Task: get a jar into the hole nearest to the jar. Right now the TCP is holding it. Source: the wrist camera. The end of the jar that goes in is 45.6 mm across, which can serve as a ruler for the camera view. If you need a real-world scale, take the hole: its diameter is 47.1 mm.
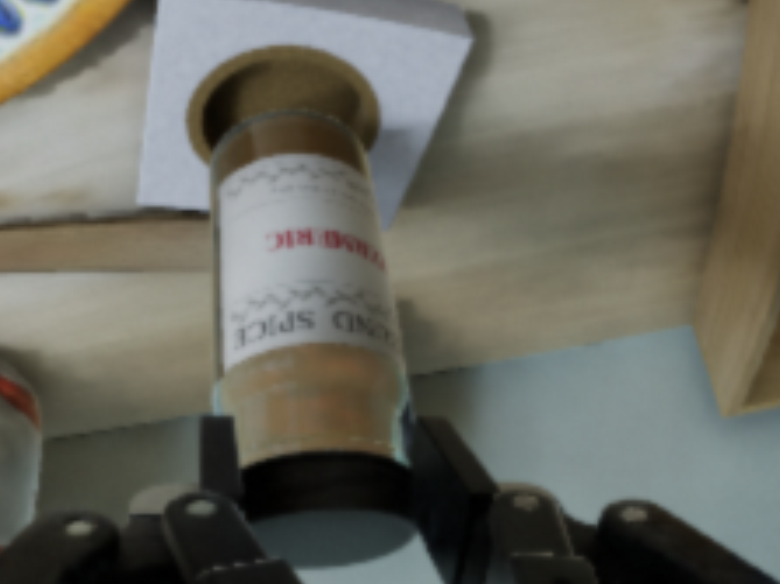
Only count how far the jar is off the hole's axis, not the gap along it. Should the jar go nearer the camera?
Yes
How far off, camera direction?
9 mm too far from the camera.
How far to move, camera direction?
9 mm toward the camera.
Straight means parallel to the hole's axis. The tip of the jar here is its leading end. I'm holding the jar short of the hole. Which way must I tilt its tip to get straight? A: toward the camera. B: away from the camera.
B
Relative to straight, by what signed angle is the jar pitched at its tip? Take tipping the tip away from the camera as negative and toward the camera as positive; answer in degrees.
+2°
